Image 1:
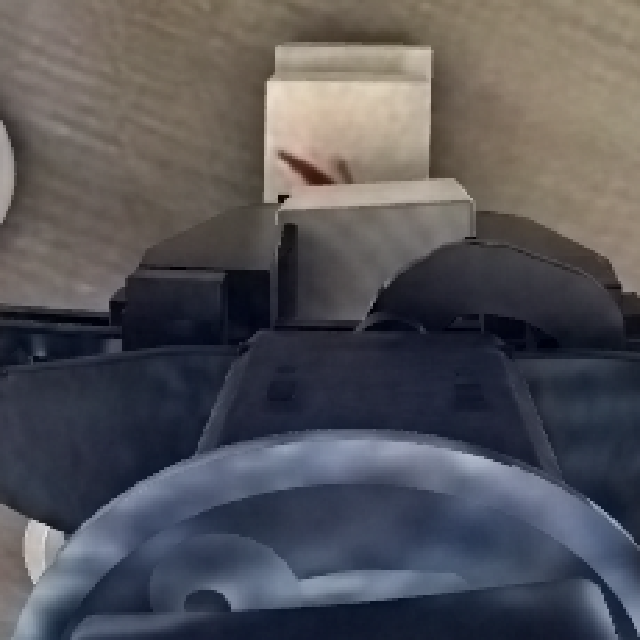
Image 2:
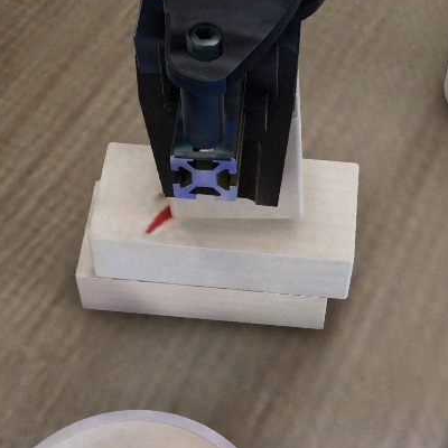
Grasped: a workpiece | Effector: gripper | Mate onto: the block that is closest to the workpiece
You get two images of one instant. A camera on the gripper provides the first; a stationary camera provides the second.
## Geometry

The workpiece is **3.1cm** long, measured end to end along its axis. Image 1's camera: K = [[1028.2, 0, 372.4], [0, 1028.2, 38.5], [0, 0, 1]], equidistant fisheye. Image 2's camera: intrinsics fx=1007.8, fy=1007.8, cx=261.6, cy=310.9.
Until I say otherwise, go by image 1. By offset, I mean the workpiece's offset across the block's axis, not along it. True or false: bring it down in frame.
False

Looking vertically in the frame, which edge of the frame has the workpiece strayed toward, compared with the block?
The bottom edge
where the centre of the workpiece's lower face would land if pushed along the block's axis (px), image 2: (238, 181)

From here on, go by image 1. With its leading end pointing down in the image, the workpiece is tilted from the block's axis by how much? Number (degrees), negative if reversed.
5.0
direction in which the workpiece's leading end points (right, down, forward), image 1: [0.01, 0.04, 1.00]
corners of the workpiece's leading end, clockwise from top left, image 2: (178, 125), (305, 124), (302, 220), (167, 220)

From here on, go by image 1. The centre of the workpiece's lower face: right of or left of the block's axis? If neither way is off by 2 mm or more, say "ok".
right

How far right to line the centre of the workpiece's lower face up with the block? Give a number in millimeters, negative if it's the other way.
-5.4
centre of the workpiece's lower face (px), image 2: (238, 171)
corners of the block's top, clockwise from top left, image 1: (265, 76), (433, 82), (419, 405), (260, 399)
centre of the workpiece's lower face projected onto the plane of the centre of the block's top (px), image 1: (374, 260)
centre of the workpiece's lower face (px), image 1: (374, 265)
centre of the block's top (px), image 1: (344, 247)

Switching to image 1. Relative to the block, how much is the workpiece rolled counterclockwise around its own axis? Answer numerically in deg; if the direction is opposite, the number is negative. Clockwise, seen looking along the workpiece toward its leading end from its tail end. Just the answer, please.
2.9

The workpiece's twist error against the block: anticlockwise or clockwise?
The twist error is anticlockwise.
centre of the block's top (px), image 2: (226, 198)
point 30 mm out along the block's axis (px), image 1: (335, 297)

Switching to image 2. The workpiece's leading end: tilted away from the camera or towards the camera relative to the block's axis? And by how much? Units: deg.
towards, 0.4 degrees
